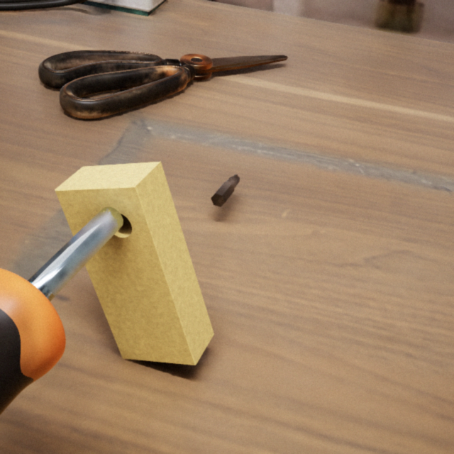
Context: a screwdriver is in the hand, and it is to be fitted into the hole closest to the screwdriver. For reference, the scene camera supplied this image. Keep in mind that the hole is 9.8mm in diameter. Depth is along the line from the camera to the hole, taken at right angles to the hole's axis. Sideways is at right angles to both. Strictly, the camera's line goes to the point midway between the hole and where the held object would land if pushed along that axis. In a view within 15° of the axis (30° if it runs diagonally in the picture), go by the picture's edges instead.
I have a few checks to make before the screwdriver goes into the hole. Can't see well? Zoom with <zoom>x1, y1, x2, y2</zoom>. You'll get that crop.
<zoom>40, 170, 160, 290</zoom>
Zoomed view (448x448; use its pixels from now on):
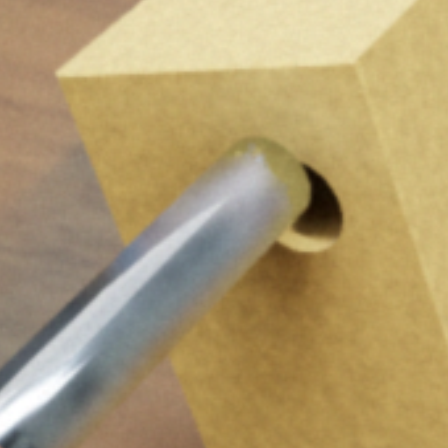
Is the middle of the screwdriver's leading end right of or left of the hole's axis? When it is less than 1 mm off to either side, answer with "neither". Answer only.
left
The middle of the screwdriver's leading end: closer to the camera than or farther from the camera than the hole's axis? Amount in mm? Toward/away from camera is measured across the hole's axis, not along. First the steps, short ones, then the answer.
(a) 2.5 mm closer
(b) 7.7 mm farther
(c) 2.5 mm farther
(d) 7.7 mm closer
Leading end at (269, 177), hole at (293, 204)
Gap along the axis ≈ 2.1 mm
Pushed straight in, it lands at (281, 165)
Its miss has a component of 20.4 px closer to the camera
Scale that way ≈ 8.17 px/mm
Offset = 20.4 / 8.17 = 2.5 mm
Final answer: a
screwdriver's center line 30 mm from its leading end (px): (69, 379)
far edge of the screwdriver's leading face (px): (246, 201)
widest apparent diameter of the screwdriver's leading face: 98 px
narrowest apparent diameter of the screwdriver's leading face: 67 px
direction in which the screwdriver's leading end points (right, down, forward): [0.37, -0.52, 0.77]
